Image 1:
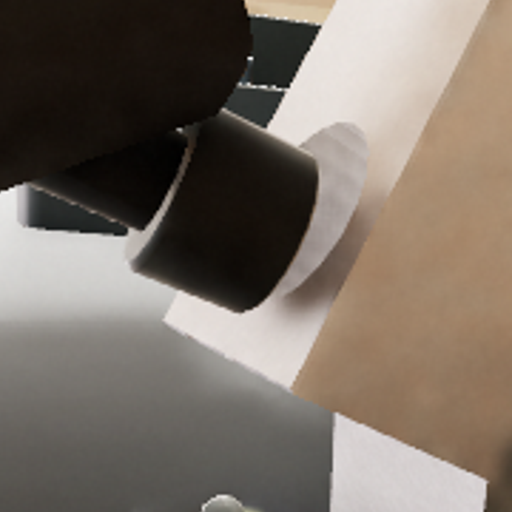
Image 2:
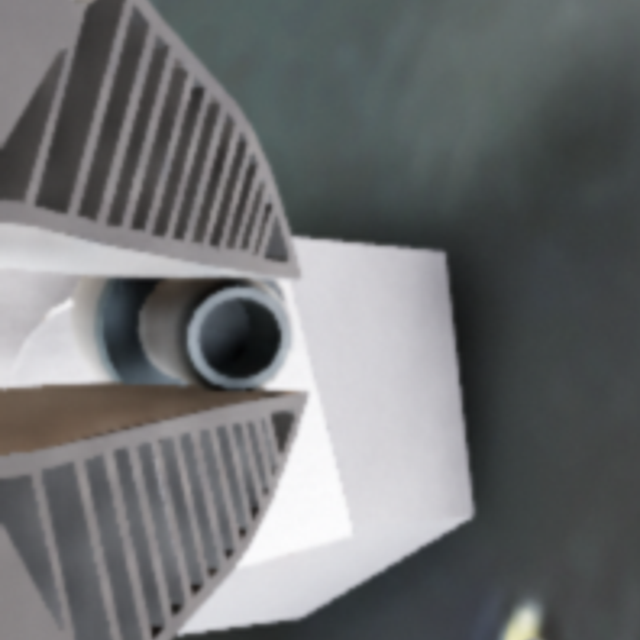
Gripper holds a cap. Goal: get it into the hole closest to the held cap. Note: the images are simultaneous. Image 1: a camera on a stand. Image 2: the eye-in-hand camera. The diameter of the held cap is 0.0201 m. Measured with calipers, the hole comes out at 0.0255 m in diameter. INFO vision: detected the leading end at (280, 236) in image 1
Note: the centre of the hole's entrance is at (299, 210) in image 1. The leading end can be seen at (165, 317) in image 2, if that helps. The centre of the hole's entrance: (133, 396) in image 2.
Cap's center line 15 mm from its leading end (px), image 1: (153, 178)
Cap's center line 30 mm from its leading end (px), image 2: (237, 337)
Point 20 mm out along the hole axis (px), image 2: (154, 388)
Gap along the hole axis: 4.2 mm
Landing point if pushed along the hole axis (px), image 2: (160, 320)
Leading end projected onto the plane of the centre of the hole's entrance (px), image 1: (309, 253)
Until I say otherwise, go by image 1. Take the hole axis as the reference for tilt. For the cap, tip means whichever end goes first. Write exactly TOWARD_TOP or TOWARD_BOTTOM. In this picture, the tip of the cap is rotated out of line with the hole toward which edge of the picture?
TOWARD_TOP
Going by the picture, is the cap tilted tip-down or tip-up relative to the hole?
tip-up
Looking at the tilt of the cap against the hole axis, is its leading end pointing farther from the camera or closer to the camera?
Closer
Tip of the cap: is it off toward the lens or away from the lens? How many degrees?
Toward the lens, 9°
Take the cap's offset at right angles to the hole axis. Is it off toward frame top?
No
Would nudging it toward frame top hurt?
No
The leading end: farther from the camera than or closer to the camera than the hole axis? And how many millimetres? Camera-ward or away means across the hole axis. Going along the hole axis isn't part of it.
Closer, 8.3 mm
